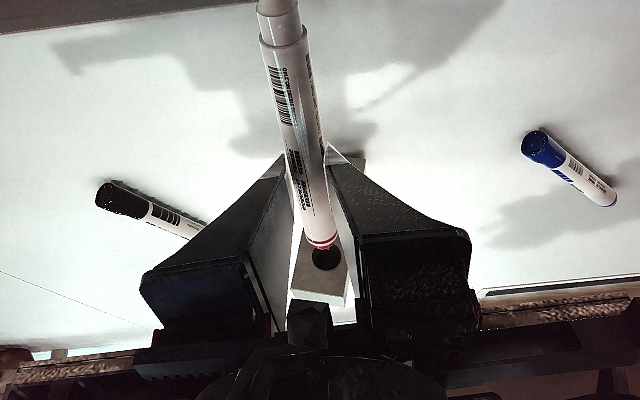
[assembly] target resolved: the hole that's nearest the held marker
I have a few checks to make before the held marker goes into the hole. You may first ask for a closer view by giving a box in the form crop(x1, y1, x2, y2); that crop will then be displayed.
crop(280, 140, 410, 270)
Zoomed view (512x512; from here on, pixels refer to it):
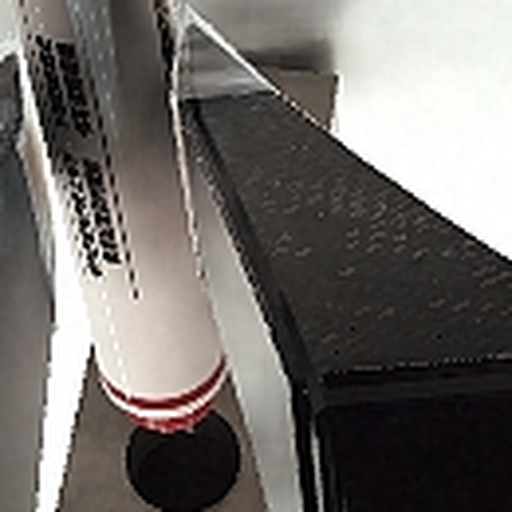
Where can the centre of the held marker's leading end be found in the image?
[168, 392]
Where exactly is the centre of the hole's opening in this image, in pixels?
[183, 457]
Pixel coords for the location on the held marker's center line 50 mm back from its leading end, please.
[115, 126]
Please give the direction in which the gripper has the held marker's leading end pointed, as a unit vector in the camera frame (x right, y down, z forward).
[0.11, 0.61, 0.79]
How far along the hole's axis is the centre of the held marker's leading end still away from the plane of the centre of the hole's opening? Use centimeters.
3.5 cm
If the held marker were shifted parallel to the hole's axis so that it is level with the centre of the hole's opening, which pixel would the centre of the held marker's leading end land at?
[188, 475]
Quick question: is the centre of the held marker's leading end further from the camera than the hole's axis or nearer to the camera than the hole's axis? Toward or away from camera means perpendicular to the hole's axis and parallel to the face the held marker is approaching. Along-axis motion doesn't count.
Nearer
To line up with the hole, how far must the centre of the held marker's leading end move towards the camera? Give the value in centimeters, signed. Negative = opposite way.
-0.3
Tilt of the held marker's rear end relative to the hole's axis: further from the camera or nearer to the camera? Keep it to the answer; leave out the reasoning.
Further
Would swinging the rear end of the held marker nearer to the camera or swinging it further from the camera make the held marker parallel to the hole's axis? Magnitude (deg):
Nearer, 13°
